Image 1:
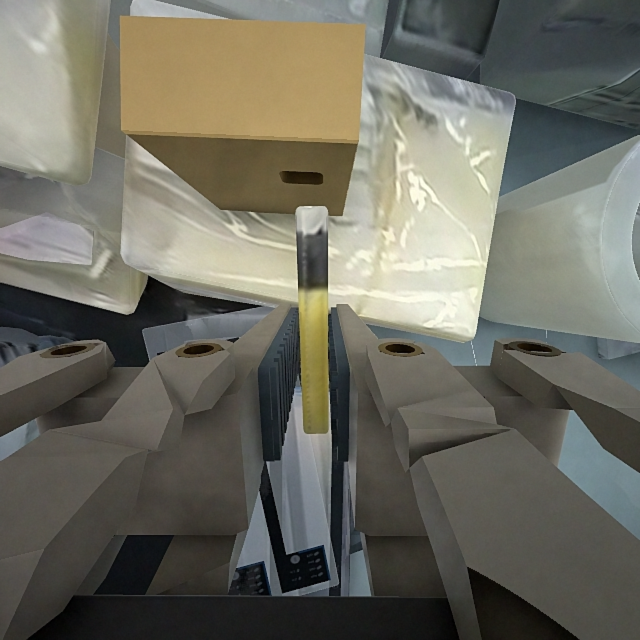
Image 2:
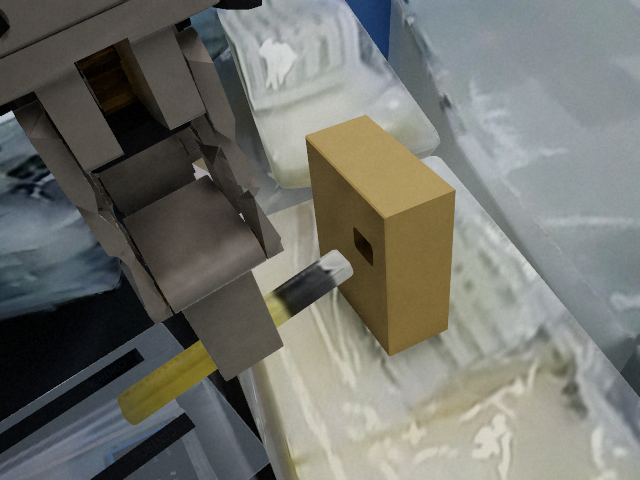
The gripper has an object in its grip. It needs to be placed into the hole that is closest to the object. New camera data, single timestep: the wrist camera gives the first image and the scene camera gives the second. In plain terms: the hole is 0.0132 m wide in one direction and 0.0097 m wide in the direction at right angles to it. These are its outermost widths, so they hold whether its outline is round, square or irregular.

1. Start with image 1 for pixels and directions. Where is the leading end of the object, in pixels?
[311, 206]

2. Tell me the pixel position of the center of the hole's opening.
[301, 178]

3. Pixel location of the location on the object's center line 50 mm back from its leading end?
[314, 354]

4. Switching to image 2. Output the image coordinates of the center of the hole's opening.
[363, 246]

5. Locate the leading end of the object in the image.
[345, 260]

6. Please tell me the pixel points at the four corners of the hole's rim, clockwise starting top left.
[352, 224], [372, 246], [373, 268], [354, 246]

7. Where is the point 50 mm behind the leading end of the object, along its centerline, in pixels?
[216, 349]

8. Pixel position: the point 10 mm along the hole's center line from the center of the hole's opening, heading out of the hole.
[336, 257]

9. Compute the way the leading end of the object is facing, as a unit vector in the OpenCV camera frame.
[0.82, -0.55, 0.16]

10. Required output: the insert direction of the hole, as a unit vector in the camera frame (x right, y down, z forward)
[0.89, -0.36, 0.28]

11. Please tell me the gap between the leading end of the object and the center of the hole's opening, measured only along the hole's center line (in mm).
8.5 mm

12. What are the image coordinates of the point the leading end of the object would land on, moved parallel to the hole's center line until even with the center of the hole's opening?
[368, 251]

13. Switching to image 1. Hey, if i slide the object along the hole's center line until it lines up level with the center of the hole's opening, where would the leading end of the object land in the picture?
[313, 177]

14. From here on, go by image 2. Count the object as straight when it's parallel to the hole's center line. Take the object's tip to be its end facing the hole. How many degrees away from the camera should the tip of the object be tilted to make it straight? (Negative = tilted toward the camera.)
7°

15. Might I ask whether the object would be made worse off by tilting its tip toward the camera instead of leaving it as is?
Yes

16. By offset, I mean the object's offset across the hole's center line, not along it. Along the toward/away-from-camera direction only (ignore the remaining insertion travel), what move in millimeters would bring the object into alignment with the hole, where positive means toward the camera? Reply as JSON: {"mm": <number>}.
{"mm": -2.9}

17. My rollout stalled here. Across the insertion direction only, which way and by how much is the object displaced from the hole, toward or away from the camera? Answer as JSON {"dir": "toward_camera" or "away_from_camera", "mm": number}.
{"dir": "toward_camera", "mm": 2.9}

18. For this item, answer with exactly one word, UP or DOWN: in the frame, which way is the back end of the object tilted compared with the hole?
DOWN

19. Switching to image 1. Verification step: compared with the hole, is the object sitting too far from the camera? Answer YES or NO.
NO

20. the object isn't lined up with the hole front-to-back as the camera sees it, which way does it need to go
back, away from the camera

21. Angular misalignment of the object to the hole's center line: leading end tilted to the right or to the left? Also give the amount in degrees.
Left, 4 deg

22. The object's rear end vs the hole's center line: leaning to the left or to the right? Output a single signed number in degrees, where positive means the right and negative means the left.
4
